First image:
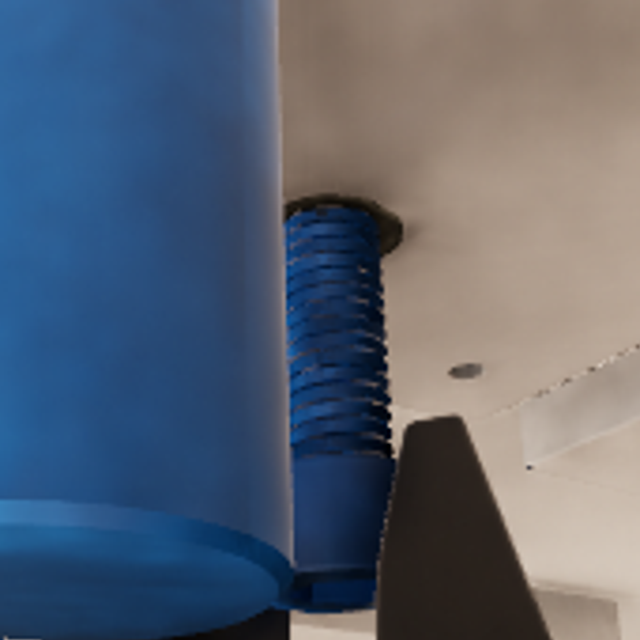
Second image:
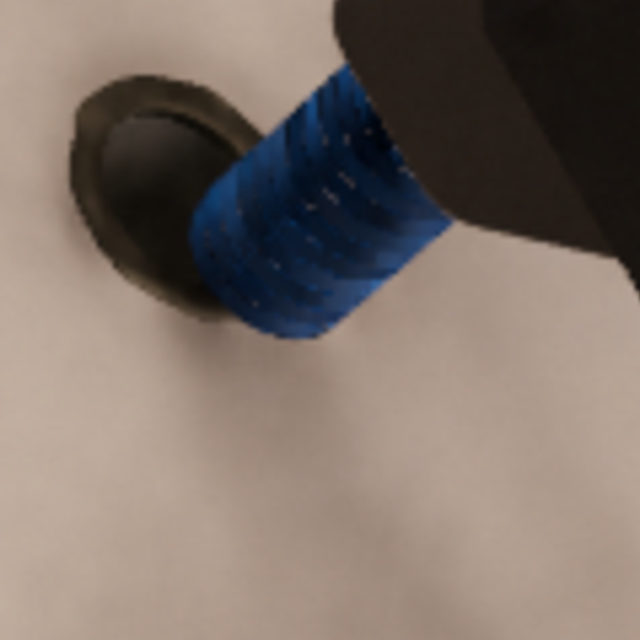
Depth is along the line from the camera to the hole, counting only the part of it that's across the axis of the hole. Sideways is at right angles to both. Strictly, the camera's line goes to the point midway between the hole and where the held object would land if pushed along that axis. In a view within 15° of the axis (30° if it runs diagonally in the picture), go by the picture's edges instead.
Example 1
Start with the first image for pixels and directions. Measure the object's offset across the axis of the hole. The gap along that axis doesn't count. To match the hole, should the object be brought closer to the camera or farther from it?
Farther
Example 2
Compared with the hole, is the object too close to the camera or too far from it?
Too close
